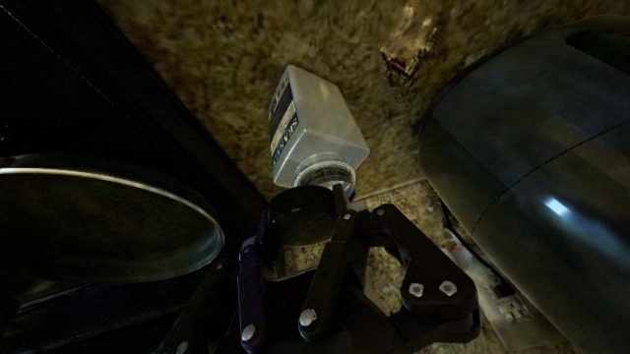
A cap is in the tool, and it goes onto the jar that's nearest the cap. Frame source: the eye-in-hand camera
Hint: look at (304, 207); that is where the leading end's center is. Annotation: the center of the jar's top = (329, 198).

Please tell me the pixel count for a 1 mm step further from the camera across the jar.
0.7
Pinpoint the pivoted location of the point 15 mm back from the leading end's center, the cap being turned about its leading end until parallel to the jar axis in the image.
(307, 224)
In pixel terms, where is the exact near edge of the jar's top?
(326, 180)
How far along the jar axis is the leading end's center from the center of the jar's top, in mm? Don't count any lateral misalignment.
12 mm
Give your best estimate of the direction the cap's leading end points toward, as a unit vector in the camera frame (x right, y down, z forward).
[-0.15, -0.75, 0.64]
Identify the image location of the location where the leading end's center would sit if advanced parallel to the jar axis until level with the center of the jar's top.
(302, 195)
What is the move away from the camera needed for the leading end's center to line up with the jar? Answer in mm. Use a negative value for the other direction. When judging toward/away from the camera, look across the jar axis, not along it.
14
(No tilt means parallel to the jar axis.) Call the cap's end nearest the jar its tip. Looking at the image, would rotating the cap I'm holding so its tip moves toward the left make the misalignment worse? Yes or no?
No
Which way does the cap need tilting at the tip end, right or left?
Left
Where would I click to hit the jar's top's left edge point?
(301, 204)
